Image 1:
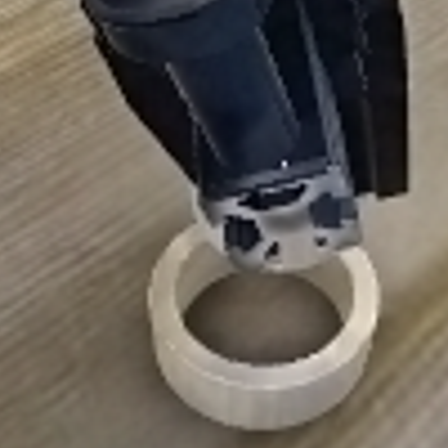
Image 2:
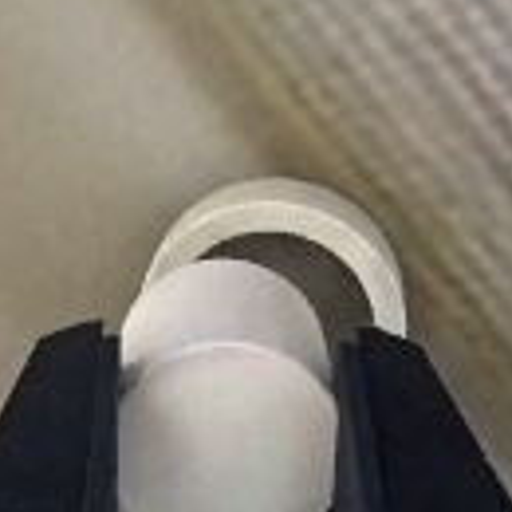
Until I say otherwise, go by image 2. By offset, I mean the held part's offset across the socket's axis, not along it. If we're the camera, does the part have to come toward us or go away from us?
away from us
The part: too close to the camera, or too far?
Too close
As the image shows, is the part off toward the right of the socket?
No
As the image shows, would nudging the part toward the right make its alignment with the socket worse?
No
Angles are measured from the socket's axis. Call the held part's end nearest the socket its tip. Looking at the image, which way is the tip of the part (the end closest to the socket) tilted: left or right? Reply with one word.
left
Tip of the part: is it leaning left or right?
Left.
